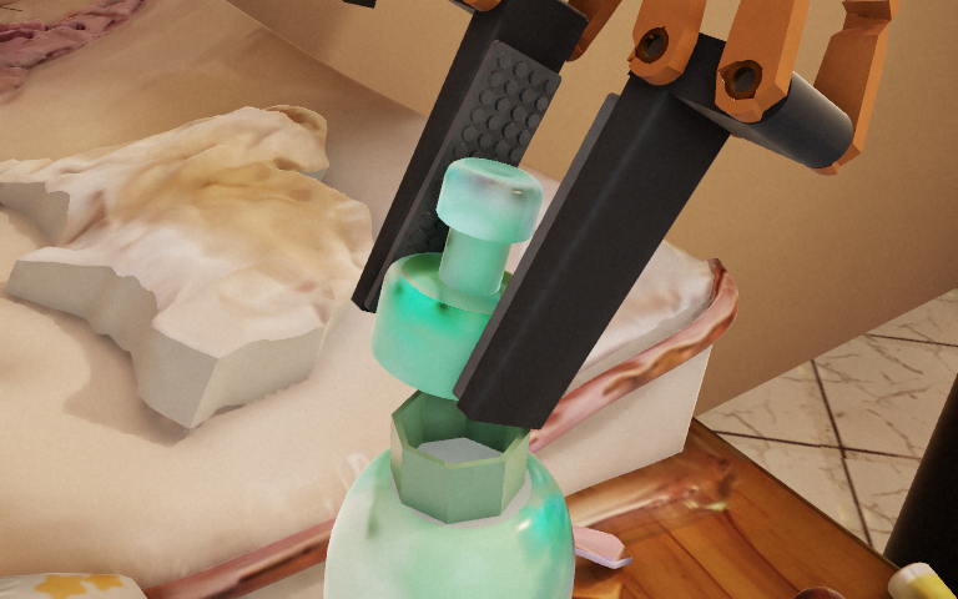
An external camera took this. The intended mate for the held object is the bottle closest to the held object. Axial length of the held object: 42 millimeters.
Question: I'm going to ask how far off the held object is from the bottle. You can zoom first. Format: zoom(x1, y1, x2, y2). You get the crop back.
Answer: zoom(250, 130, 660, 540)
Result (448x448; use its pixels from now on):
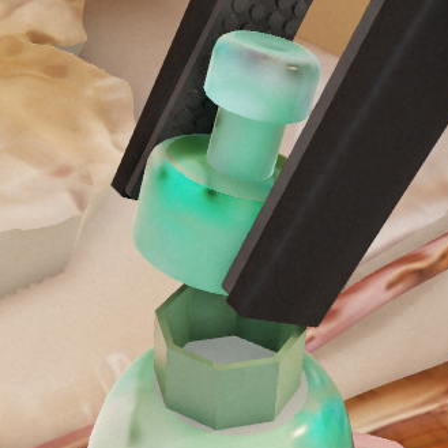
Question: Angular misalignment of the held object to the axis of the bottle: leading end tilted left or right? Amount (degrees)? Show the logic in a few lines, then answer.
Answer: Leading end at [216, 250]
30 mm back along its center line: [254, 108]
If it were straight, that would be at [223, 111]
The difference has a component of 31.0 px right
At about 5.57 px/mm, that's 31.0 / 5.57 = 5.6 mm
Its tail end leans asin(5.6 / 30) = 11° that way, so its leading end points left
Answer: Left, 11°
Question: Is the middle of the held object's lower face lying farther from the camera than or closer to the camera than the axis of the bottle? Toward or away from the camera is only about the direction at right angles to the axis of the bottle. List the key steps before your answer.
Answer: Leading end at [216, 250], bottle at [230, 319]
Gap along the axis ≈ 5.9 mm
Pushed straight on, it lands at [214, 274]
Its miss has a component of 43.7 px farther from the camera
Scale that way ≈ 3.21 px/mm
Offset = 43.7 / 3.21 = 13.6 mm
Answer: Farther
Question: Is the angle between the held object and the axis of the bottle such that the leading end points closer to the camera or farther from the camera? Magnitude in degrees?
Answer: Closer, 7°
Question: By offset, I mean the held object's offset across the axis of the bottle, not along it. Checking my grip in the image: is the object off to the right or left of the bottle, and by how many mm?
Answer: Left, 3.4 mm
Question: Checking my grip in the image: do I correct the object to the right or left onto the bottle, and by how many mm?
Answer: Right, 3.4 mm
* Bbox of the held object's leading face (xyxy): [130, 208, 299, 298]
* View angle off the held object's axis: 63°
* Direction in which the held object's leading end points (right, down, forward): [-0.25, 0.89, 0.39]
